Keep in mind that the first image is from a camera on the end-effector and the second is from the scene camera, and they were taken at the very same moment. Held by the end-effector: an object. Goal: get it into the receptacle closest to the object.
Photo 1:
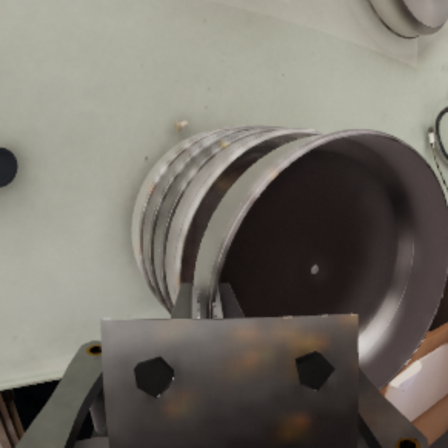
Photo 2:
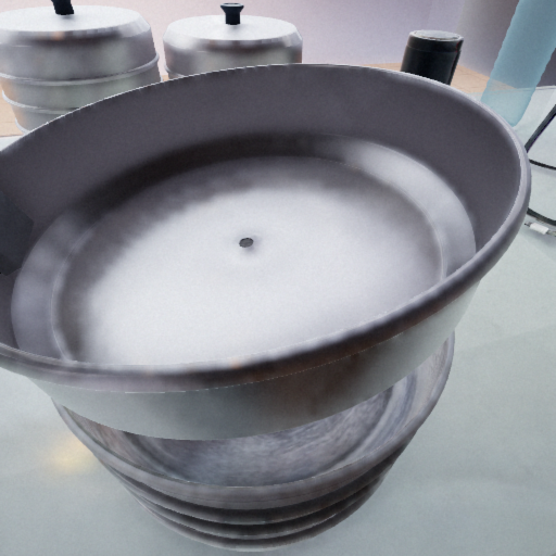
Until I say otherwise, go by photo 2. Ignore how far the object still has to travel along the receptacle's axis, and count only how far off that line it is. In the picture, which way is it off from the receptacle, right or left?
left
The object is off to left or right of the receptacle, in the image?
Left
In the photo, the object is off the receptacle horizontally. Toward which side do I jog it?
The right side
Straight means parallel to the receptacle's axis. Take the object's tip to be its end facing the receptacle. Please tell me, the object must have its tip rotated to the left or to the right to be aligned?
To the left.
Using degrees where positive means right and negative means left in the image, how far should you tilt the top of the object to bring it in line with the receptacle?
7°
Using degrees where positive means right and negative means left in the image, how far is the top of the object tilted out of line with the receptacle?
-7°
